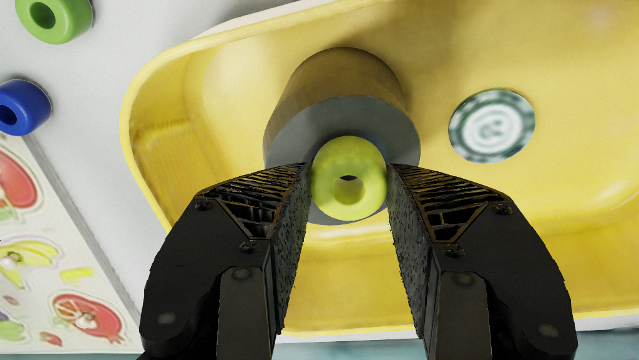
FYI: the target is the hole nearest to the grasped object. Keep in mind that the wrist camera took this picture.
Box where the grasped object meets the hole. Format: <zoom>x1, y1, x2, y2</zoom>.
<zoom>270, 70, 420, 220</zoom>
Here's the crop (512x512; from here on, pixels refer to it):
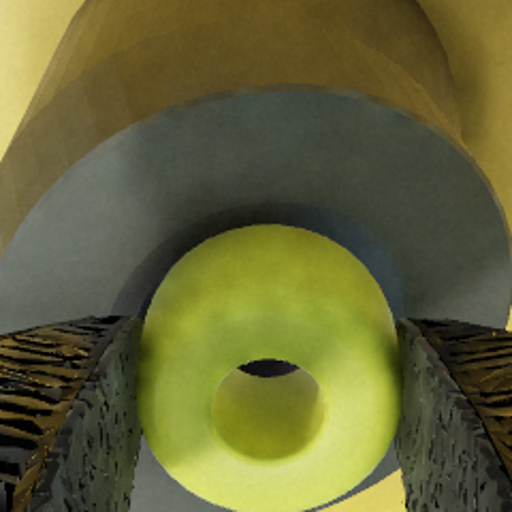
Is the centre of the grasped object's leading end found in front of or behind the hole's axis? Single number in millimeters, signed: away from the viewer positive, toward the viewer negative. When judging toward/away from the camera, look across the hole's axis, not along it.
-6.5
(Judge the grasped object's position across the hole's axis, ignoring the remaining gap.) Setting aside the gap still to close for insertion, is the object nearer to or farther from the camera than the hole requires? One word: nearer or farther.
nearer
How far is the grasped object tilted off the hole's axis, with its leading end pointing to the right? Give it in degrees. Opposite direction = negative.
+9
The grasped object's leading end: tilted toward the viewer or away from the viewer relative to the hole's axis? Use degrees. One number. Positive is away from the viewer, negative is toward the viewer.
+14
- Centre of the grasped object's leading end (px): [268, 329]
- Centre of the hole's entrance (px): [255, 334]
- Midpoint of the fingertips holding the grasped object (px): [267, 354]
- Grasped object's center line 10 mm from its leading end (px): [268, 370]
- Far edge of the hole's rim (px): [290, 421]
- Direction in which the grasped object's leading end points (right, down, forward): [0.06, -0.46, 0.88]
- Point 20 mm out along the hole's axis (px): [296, 440]
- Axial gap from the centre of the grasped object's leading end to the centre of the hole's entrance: 8.2 mm
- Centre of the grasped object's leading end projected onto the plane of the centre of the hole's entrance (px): [252, 290]
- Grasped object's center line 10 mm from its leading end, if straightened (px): [289, 383]
